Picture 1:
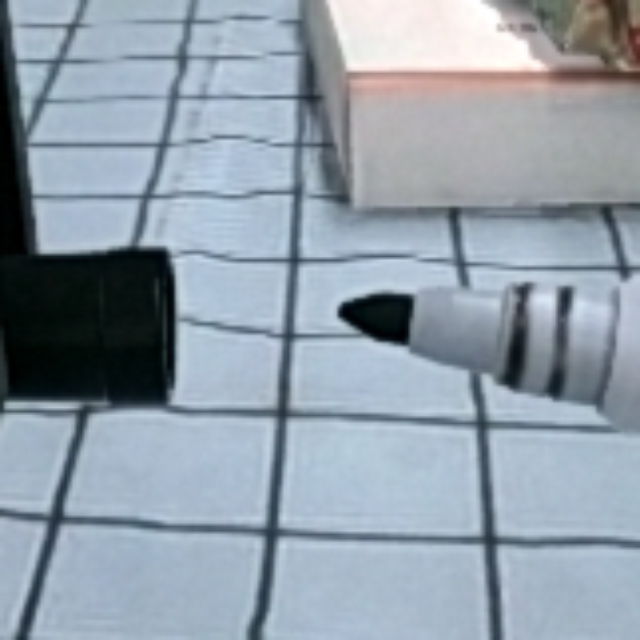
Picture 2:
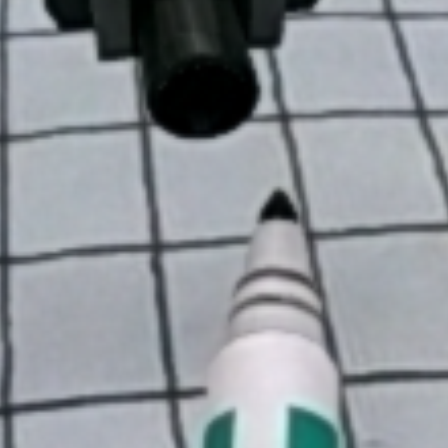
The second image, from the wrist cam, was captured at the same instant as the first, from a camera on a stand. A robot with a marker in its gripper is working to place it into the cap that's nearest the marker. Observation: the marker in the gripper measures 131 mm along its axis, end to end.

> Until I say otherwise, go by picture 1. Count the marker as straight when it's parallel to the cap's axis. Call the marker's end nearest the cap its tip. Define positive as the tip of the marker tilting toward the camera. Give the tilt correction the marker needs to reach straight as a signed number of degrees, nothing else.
7.3

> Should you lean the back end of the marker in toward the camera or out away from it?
away

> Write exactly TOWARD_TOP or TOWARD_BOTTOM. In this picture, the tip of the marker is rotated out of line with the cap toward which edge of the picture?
TOWARD_TOP

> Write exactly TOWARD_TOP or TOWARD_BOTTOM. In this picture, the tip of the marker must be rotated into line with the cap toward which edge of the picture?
TOWARD_BOTTOM

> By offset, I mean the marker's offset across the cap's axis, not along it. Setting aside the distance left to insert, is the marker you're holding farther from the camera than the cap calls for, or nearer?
Farther

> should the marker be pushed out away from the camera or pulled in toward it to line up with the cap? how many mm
pulled in toward the camera, 8 mm

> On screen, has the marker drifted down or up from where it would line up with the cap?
Up

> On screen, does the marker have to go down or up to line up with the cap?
Down

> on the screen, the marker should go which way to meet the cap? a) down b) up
a
